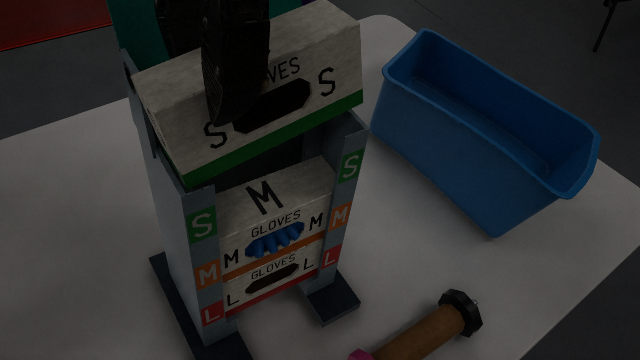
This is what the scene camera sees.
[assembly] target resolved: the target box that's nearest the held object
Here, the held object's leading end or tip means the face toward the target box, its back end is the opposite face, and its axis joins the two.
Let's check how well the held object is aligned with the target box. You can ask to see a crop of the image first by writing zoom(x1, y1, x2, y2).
zoom(130, 20, 420, 310)
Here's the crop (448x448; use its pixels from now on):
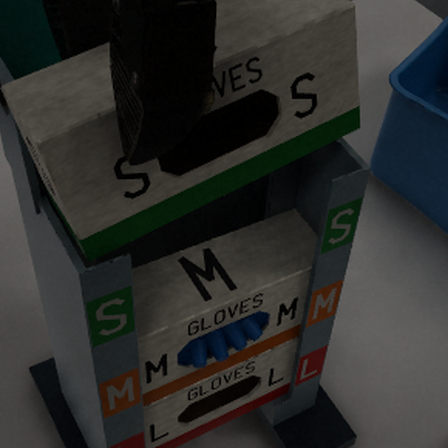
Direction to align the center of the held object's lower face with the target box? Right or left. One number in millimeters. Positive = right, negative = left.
-0.2
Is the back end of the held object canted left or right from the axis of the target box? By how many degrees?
11° left
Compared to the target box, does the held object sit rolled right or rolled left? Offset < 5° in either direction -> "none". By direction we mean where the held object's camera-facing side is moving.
none
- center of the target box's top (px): (207, 273)
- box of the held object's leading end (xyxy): [53, 86, 361, 263]
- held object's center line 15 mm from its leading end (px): (205, 141)
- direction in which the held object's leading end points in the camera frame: [0.10, 0.67, 0.73]
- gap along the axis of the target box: 77.2 mm
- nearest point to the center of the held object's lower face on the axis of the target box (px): (210, 167)
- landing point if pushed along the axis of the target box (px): (207, 272)
